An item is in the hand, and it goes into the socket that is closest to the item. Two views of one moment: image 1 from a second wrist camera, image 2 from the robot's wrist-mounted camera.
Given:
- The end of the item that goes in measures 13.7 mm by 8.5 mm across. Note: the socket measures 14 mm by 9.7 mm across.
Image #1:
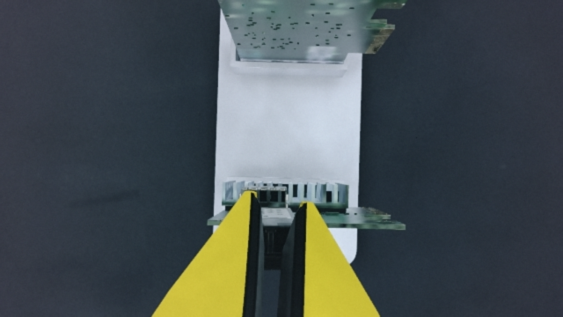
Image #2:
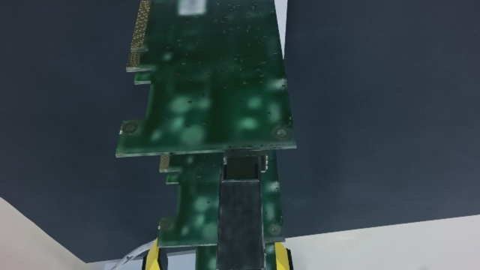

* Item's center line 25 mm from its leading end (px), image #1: (269, 229)

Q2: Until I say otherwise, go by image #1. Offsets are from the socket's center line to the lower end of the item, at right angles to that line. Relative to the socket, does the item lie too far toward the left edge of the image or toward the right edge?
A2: It lies too far toward the right edge.

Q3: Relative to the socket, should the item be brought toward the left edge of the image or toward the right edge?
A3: It should be brought toward the left edge.
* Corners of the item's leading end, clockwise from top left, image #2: (220, 155), (260, 154), (261, 169), (222, 170)
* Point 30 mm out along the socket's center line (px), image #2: (249, 243)

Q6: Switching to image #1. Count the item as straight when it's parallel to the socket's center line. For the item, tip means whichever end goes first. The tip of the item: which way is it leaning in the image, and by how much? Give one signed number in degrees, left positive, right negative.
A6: 2°
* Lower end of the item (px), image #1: (268, 220)

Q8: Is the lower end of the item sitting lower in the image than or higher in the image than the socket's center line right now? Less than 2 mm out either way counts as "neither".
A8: Lower

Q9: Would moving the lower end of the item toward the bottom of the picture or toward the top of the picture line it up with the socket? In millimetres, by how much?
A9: 4.6 mm up
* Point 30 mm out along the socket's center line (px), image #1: (259, 211)
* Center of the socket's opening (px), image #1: (263, 205)
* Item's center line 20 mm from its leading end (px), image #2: (240, 213)
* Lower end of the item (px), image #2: (241, 162)
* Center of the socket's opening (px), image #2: (246, 164)
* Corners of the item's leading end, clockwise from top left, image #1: (246, 207), (290, 207), (289, 234), (245, 234)
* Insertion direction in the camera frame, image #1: [0.00, 0.02, 1.00]
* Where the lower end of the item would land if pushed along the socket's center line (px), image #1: (268, 220)

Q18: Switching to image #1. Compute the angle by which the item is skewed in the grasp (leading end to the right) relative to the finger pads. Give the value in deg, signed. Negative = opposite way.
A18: 1
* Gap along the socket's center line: 2.4 mm

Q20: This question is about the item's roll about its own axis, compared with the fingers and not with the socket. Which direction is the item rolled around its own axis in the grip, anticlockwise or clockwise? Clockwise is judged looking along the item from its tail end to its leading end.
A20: Anticlockwise
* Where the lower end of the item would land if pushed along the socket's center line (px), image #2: (240, 156)

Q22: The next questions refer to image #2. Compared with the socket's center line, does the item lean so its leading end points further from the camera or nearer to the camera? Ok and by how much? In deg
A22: 1° further
